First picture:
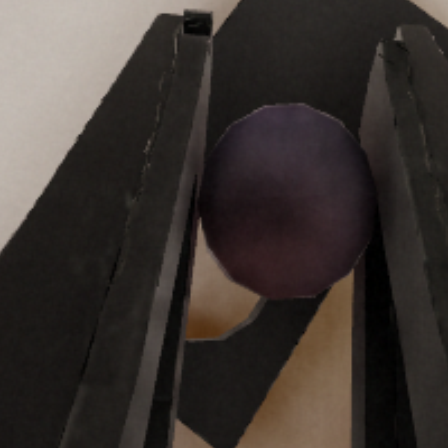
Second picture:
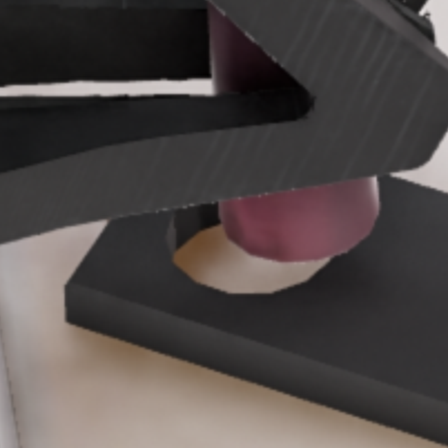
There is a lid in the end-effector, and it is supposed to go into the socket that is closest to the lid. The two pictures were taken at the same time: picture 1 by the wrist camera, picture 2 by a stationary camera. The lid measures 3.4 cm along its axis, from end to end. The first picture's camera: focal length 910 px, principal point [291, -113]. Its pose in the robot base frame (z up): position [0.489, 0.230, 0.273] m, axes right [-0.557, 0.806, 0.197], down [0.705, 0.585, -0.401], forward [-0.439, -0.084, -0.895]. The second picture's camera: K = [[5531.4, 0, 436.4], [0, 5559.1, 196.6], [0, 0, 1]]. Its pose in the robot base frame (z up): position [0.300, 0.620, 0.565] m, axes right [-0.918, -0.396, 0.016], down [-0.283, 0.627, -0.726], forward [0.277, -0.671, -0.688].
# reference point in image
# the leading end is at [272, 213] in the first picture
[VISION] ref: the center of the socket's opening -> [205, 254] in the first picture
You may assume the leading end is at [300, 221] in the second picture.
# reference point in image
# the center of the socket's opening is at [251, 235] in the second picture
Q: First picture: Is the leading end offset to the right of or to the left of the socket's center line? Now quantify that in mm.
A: Right, 6.5 mm
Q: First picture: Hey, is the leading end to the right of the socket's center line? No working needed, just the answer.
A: Yes
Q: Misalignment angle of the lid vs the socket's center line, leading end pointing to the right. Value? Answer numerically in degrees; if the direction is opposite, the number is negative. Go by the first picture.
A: 8
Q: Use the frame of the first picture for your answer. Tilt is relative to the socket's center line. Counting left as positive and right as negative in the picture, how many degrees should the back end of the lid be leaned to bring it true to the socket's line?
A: -8°
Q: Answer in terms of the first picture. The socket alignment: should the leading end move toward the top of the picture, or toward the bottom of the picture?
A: Down
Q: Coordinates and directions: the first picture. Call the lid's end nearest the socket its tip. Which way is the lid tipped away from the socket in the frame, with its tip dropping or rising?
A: rising
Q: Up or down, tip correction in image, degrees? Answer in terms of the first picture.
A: Down 2°
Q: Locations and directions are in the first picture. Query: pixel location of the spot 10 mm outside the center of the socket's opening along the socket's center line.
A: [216, 251]
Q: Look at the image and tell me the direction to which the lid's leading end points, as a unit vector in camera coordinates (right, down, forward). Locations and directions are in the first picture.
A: [-0.06, 0.37, 0.93]
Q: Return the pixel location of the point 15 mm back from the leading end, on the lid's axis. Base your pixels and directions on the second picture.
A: [290, 103]
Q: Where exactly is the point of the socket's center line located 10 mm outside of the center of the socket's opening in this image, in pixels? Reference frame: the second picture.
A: [251, 166]
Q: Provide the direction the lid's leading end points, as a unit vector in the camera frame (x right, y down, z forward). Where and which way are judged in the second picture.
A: [0.05, 0.81, 0.59]
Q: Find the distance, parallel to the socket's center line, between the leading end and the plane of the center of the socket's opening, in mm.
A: 7.4 mm
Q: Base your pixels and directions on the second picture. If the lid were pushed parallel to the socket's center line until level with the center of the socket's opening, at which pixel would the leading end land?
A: [300, 272]
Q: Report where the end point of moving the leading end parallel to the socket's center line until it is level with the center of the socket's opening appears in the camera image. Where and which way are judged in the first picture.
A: [260, 218]
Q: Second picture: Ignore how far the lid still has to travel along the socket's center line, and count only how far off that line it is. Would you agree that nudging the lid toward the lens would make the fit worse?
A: Yes
